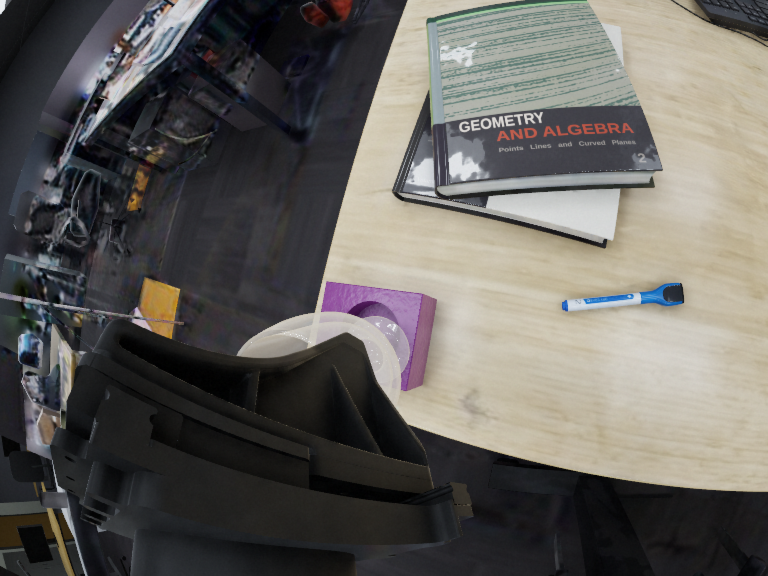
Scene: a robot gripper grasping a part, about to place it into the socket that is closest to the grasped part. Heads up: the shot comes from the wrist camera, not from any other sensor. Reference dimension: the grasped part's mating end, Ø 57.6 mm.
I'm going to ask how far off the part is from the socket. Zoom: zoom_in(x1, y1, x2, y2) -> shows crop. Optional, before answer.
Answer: zoom_in(320, 260, 490, 430)
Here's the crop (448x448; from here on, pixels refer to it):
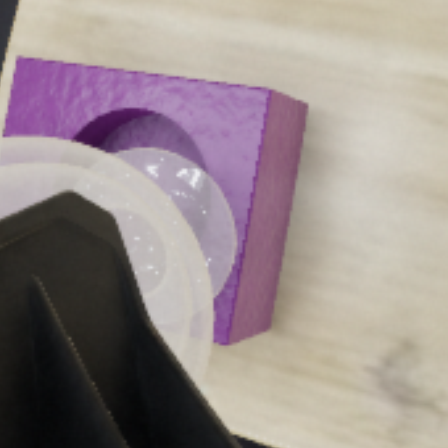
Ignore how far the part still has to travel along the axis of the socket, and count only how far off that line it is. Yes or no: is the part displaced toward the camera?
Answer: Yes
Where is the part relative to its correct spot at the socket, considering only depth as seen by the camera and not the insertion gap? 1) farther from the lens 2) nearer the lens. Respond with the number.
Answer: 2
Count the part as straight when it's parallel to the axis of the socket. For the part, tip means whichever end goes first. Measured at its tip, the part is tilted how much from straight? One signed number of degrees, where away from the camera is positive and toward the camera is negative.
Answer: +7°
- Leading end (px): (149, 235)
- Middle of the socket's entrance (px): (128, 196)
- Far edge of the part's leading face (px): (68, 236)
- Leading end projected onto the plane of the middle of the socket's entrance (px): (161, 235)
